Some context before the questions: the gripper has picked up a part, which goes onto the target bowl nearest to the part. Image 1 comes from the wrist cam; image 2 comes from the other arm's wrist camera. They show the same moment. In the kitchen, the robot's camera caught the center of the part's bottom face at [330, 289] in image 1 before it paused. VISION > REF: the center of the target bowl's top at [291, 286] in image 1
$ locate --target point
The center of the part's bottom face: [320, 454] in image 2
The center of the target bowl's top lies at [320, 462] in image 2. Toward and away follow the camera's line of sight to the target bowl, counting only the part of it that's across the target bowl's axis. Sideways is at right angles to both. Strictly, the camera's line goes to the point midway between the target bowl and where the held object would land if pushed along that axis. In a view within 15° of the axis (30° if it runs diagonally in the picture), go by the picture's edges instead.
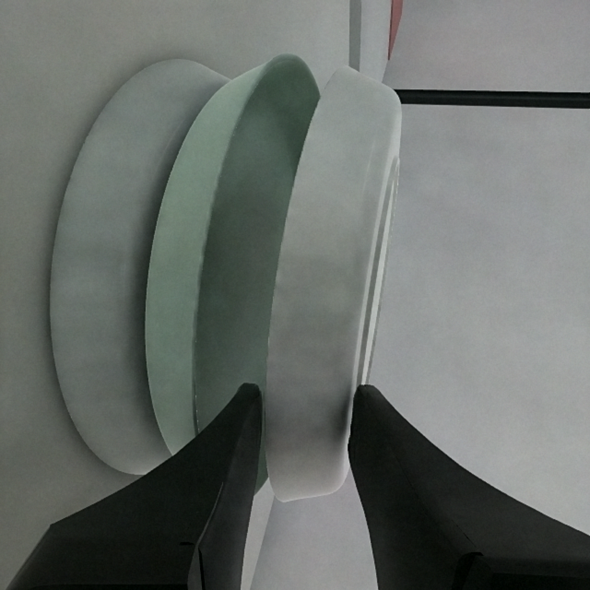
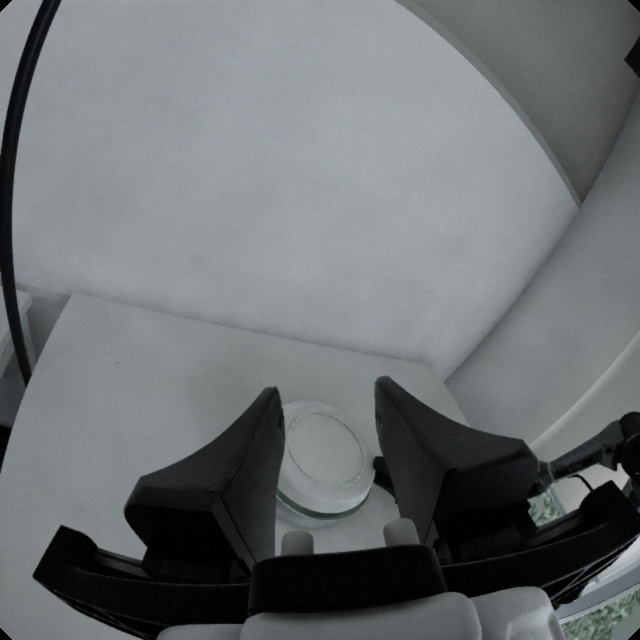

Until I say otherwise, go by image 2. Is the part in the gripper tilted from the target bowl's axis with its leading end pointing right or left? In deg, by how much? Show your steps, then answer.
Leading end at [320, 454]
20 mm back along its center line: [327, 447]
If it were straight, that would be at [326, 447]
The difference has a component of 0.2 px right
At about 0.7 px/mm, that's 0.2 / 0.7 = 0.3 mm
Its rear end leans asin(0.3 / 20) = 1° that way, so its leading end points left
Final answer: Left, 1°

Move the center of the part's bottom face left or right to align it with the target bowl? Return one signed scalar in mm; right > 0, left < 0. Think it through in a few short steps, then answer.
Leading end at [320, 454], target bowl at [320, 462]
Gap along the axis ≈ 16.7 mm
Pushed straight on, it lands at [315, 459]
Its miss has a component of 6.2 px left
Scale that way ≈ 0.66 px/mm
Offset = 6.2 / 0.66 = 9.4 mm
Final answer: +9.4

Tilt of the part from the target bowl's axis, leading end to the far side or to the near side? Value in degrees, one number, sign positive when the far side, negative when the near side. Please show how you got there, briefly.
If it were straight, the part would be seen about 40° from end-on
It's seen about 41° from end-on
Its rear end leans 41 - 40 = 1° to the far side, so its leading end points to the near side
Final answer: -1
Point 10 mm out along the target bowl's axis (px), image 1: [312, 289]
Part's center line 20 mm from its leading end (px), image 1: [372, 295]
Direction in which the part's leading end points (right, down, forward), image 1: [-0.96, -0.15, 0.24]
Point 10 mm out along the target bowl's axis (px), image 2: [323, 459]
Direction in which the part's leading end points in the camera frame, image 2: [-0.47, 0.74, 0.49]
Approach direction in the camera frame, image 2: [-0.45, 0.74, 0.50]
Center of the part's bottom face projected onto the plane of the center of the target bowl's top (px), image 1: [296, 285]

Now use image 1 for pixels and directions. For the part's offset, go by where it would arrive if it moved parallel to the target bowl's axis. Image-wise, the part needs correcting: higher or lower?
Lower

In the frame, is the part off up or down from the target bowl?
up
